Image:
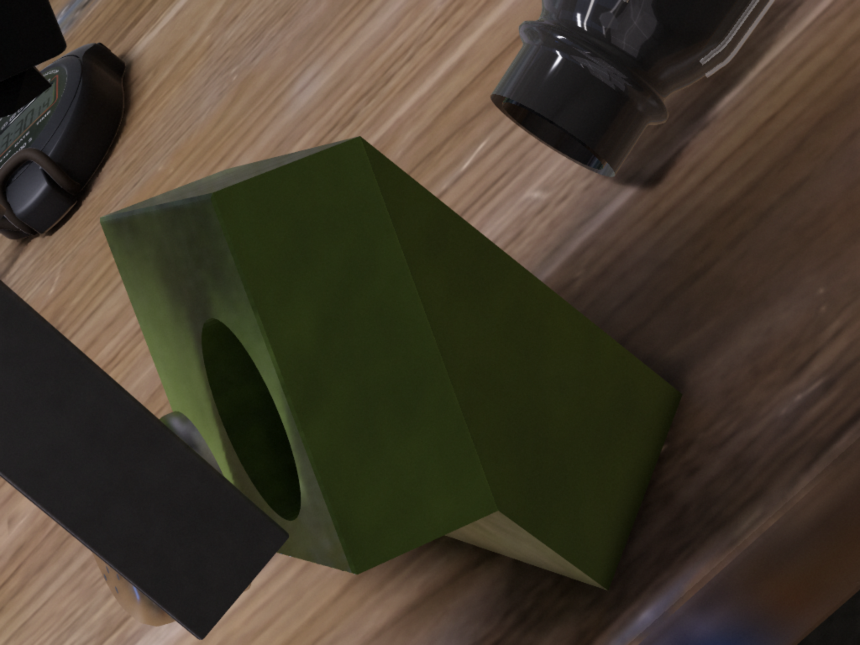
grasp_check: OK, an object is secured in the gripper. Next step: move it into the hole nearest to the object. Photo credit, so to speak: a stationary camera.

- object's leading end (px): (210, 500)
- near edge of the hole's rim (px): (276, 407)
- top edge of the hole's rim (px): (207, 319)
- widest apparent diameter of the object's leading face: 193 px
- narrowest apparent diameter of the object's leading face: 44 px
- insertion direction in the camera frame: [0.87, -0.36, 0.33]
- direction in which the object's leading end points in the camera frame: [0.87, -0.35, 0.33]

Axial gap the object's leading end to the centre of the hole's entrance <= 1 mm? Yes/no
no
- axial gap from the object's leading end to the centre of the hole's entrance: 11.4 mm
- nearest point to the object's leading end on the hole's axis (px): (190, 444)
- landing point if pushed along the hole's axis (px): (268, 475)

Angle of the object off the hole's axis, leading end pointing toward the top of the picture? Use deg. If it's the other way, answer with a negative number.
-1

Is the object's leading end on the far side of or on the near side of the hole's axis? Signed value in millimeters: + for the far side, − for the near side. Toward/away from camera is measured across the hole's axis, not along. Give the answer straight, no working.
3.3
